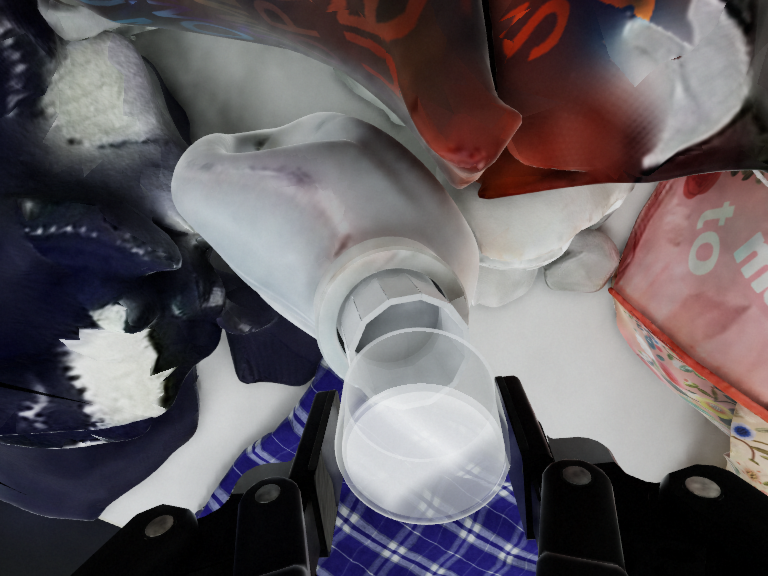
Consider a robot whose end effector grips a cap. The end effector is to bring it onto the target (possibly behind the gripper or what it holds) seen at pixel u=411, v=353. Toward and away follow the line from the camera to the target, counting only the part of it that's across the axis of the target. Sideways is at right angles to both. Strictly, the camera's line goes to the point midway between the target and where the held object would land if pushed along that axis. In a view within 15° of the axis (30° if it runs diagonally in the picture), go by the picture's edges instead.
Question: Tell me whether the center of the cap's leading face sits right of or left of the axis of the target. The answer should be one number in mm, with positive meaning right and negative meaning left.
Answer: -4.0

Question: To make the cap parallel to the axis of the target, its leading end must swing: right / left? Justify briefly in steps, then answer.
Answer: Leading end at [419, 398]
20 mm back along its center line: [421, 441]
If it were straight, that would be at [439, 438]
The difference has a component of 17.7 px left
At about 3.91 px/mm, that's 17.7 / 3.91 = 4.5 mm
Its tail end leans asin(4.5 / 20) = 13° that way, so its leading end points right
So: Left

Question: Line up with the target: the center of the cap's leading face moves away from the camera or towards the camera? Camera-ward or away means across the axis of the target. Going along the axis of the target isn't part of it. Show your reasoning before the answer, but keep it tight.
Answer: Leading end at [419, 398], target at [411, 353]
Gap along the axis ≈ 11.8 mm
Pushed straight on, it lands at [410, 379]
Its miss has a component of 21.7 px away from the camera
Scale that way ≈ 2.75 px/mm
Offset = 21.7 / 2.75 = 7.9 mm
So: Towards

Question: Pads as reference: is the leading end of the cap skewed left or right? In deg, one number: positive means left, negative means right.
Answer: 0

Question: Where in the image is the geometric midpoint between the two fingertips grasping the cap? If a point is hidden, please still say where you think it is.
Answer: [420, 410]

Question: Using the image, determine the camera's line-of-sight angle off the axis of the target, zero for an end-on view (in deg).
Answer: 29 deg

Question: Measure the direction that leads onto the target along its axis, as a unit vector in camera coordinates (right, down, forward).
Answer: [-0.18, -0.29, 0.94]

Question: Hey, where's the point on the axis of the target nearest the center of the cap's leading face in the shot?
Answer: [420, 371]

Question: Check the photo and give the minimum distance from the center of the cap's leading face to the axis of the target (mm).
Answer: 8.9 mm
